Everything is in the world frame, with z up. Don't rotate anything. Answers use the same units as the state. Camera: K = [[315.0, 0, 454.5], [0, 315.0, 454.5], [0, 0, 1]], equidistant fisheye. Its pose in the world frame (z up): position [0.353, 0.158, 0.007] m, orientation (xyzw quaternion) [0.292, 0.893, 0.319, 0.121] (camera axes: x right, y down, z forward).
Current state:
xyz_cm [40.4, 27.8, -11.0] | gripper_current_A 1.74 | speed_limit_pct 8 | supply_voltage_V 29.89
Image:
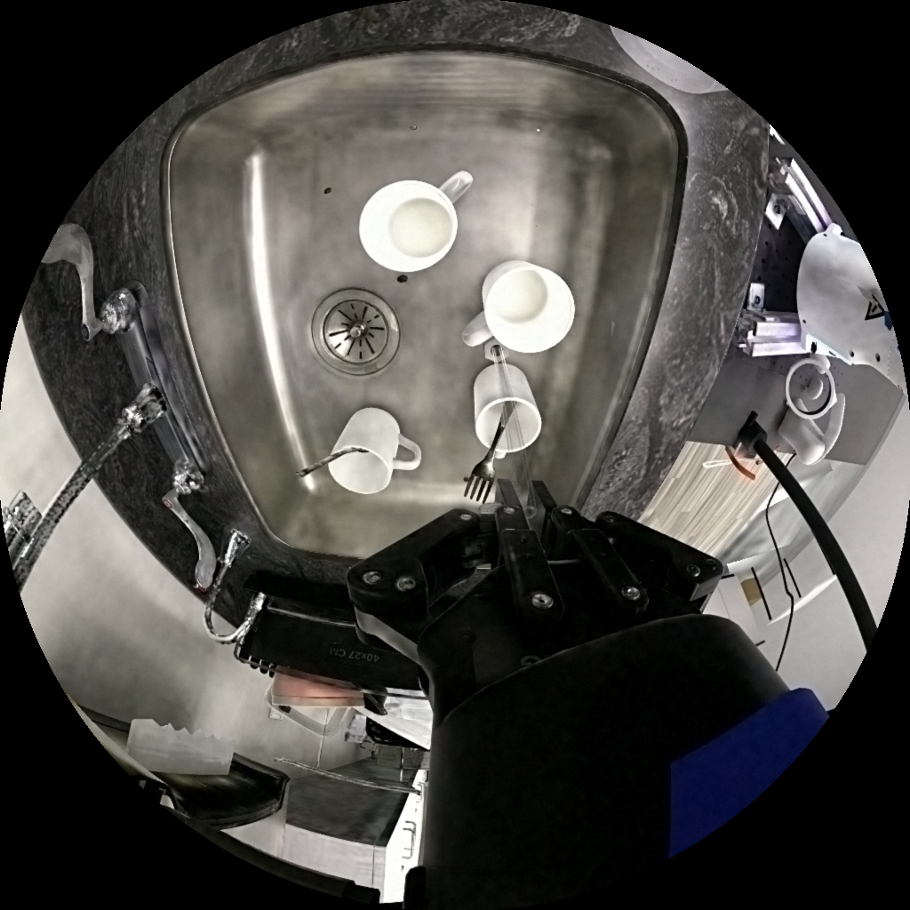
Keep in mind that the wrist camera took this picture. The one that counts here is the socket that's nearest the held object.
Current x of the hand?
40.4
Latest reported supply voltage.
29.89 V
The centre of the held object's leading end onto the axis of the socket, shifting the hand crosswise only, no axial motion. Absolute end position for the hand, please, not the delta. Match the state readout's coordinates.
[40.5, 28.0, -11.0]
